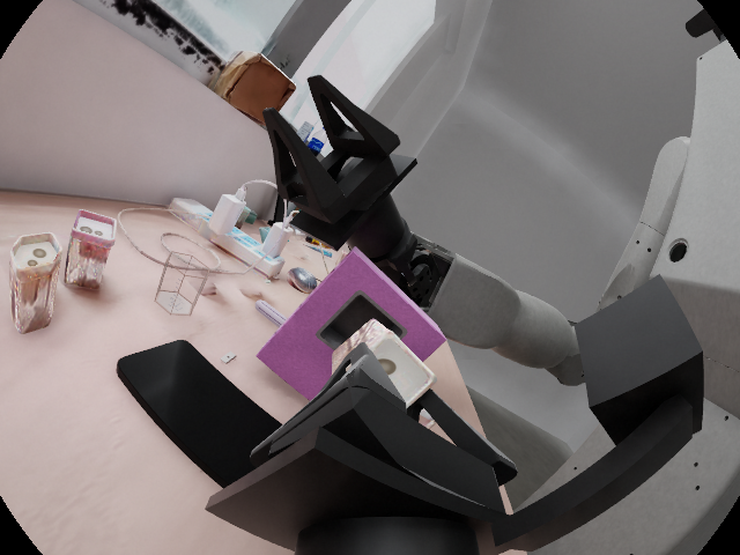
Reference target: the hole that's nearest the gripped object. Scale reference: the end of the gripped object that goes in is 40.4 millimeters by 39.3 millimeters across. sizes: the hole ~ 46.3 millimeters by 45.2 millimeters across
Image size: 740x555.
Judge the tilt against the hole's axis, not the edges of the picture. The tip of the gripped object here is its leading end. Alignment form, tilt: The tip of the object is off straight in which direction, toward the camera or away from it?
The tip is off straight by 6° away from the camera.
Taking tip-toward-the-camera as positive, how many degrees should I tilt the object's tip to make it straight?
6 degrees
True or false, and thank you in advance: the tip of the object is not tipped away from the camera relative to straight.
False
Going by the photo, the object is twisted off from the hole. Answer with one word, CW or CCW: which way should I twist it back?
CCW
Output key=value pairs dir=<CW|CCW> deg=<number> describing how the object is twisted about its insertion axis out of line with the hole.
dir=CW deg=6
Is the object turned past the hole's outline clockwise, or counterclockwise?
clockwise
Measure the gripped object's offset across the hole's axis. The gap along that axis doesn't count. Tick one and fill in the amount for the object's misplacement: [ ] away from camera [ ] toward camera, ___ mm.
Away from camera, 4.1 mm
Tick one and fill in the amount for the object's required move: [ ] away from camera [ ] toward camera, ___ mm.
Toward camera, 4.1 mm
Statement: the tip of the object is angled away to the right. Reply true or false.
false
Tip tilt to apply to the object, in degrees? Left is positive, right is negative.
-9°
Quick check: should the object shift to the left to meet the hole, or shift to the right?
It should shift to the left.
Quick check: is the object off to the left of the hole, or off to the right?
It's off to the right.
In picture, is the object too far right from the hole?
Yes
